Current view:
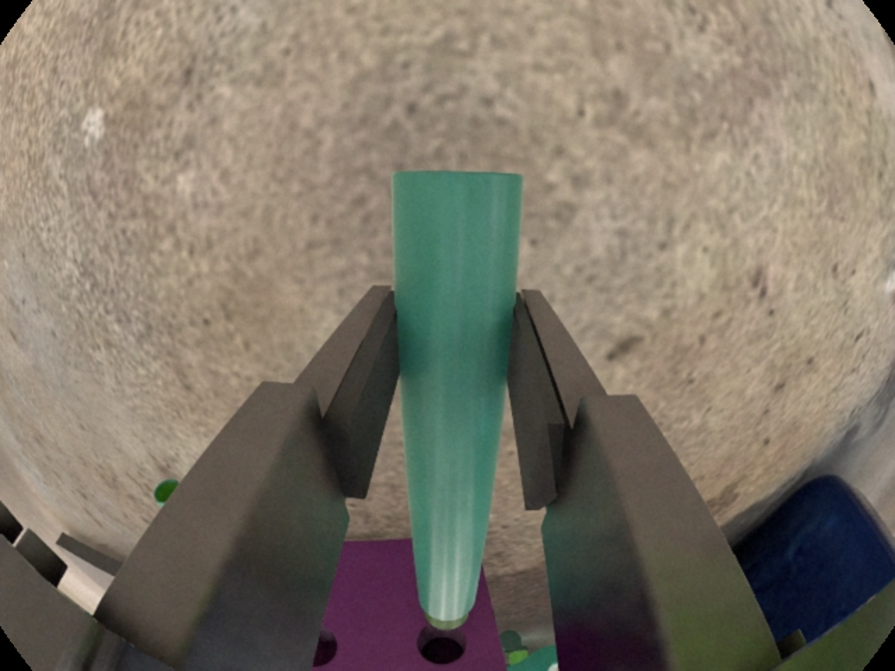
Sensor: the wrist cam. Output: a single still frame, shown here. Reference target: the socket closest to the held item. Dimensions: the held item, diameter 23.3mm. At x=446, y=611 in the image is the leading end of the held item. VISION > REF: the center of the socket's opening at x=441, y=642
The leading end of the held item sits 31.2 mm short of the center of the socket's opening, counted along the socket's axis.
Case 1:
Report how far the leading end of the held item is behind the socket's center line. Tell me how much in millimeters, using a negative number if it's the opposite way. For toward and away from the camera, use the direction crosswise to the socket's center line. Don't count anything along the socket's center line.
7.8
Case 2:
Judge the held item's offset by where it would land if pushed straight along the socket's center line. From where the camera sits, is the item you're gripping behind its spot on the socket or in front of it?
Behind
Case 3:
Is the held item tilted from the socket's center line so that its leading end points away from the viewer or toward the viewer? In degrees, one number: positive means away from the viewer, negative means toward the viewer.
-2
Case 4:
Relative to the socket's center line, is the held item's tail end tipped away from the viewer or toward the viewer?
Away
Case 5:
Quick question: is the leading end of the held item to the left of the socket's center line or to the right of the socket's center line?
Right
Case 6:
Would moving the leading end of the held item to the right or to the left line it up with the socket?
Left
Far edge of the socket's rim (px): x=441, y=621
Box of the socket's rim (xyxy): [416, 621, 466, 664]
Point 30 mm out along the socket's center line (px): x=440, y=627
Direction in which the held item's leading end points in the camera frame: [-0.01, 0.90, 0.43]
